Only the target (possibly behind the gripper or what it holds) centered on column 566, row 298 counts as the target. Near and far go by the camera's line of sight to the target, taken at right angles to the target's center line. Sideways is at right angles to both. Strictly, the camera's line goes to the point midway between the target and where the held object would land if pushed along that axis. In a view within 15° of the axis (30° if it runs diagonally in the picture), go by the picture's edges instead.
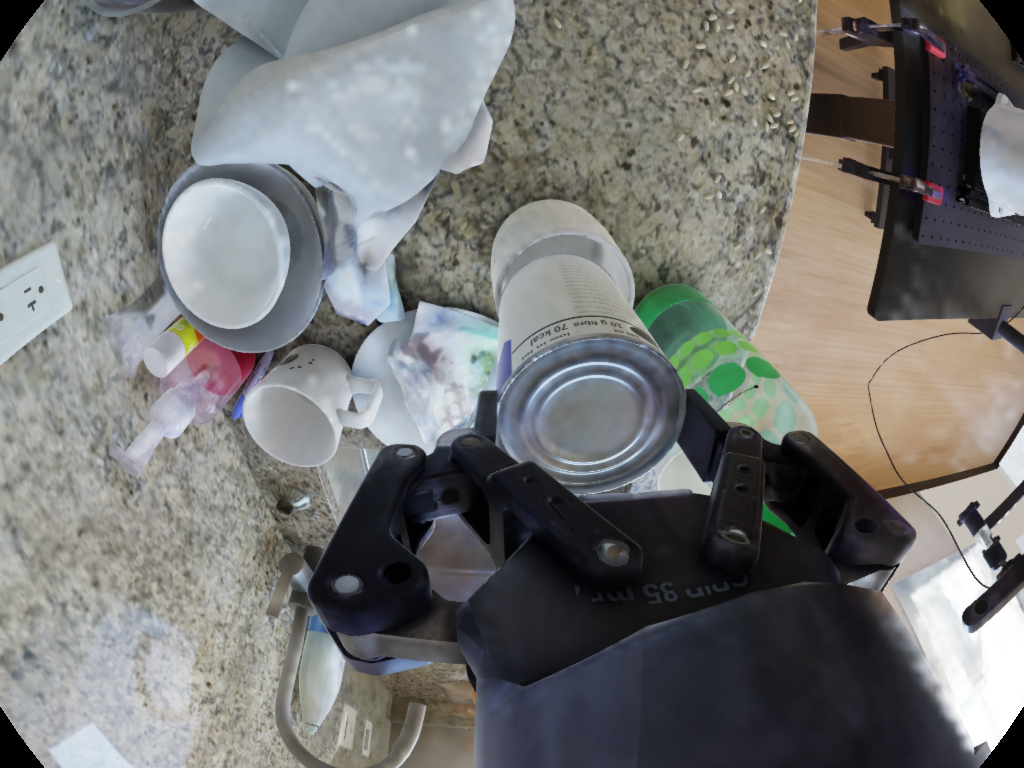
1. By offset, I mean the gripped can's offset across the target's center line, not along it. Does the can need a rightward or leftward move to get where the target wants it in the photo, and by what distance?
Rightward, 6.4 mm

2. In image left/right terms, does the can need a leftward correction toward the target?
No

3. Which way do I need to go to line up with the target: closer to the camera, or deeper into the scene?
Closer to the camera.

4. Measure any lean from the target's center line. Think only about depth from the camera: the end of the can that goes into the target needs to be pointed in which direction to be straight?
Toward the camera

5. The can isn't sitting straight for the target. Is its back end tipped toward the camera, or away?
Toward

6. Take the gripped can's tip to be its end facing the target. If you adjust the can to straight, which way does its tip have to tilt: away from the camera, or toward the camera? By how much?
Toward the camera, 2 degrees
